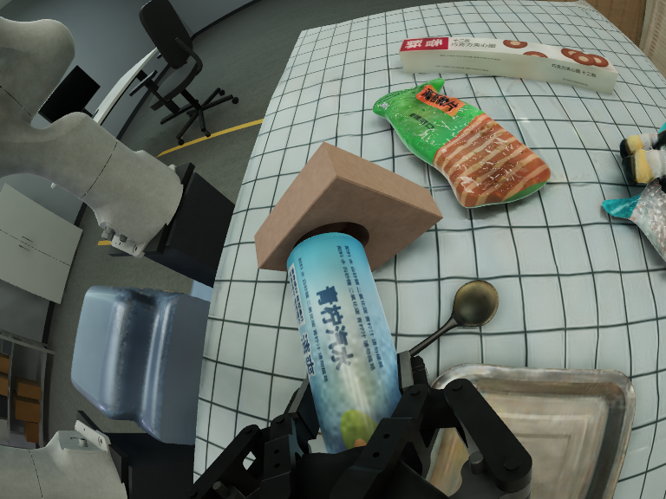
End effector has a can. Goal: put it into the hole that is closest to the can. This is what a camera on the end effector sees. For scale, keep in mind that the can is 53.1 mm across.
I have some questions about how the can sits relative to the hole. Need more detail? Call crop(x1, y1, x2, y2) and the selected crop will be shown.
crop(200, 129, 570, 499)
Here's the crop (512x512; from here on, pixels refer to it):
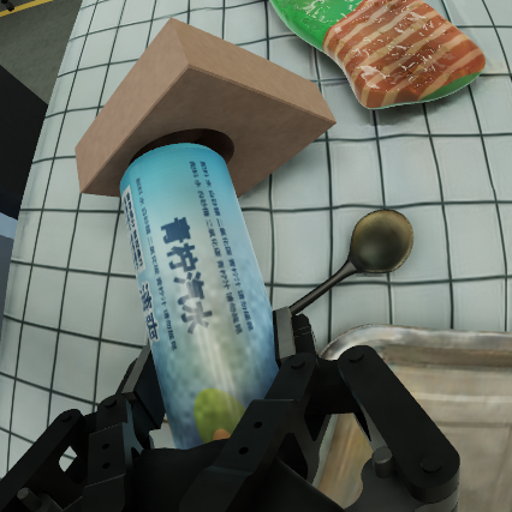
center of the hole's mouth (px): (181, 162)
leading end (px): (171, 170)
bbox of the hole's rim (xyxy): [127, 128, 234, 189]
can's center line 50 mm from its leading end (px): (195, 265)
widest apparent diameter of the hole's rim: 109 px
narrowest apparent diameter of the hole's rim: 55 px
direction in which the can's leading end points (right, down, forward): [-0.23, -0.84, 0.49]
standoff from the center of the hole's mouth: 2.7 mm
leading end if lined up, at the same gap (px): (183, 166)
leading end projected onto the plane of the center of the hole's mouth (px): (170, 165)
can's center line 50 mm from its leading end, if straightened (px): (197, 265)

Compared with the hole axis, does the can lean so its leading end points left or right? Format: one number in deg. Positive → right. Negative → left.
1

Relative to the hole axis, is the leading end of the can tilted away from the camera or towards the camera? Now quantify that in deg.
0°

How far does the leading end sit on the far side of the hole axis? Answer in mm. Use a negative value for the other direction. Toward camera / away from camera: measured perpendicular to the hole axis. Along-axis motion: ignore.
0.1

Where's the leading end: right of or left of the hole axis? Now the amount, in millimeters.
left, 6.1 mm

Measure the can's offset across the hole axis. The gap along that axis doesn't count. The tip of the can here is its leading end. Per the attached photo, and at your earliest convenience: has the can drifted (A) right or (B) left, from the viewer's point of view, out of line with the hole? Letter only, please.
B
